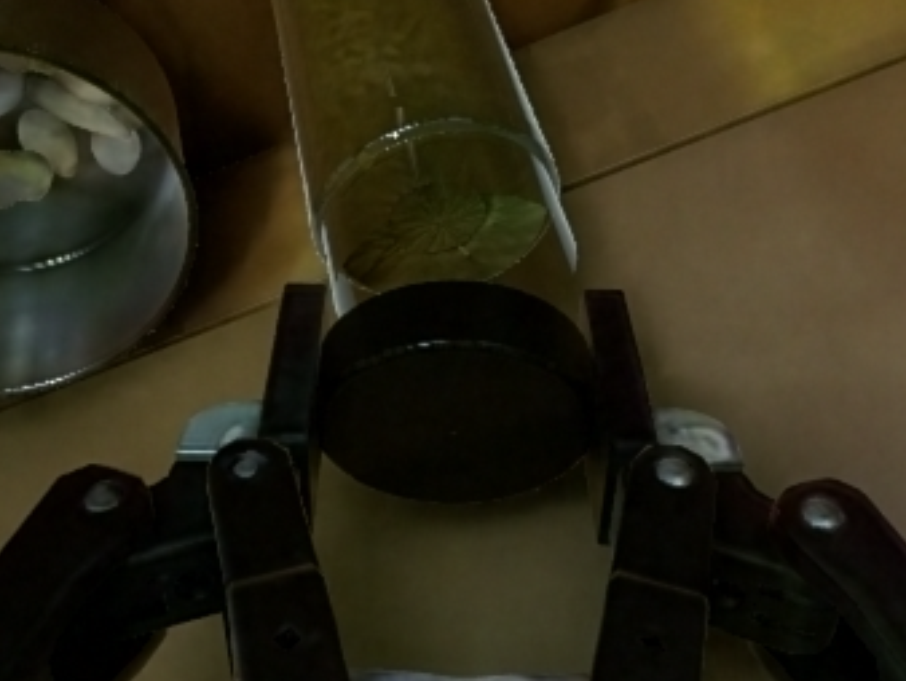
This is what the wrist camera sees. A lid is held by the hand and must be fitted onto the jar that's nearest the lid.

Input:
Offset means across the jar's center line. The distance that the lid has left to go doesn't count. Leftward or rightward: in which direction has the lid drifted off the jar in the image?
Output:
Leftward

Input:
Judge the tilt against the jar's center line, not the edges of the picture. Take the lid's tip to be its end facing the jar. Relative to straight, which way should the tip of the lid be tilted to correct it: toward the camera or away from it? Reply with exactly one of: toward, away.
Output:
toward

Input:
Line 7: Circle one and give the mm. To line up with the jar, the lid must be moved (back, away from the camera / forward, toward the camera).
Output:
Forward, toward the camera, 13.6 mm

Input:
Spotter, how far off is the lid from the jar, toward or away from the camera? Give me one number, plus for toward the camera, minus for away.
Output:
-13.6 mm

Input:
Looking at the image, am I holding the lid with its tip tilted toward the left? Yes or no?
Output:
No

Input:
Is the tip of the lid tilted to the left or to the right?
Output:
The tip is tilted to the right.

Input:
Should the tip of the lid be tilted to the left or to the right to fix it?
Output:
The tip should be tilted to the left.
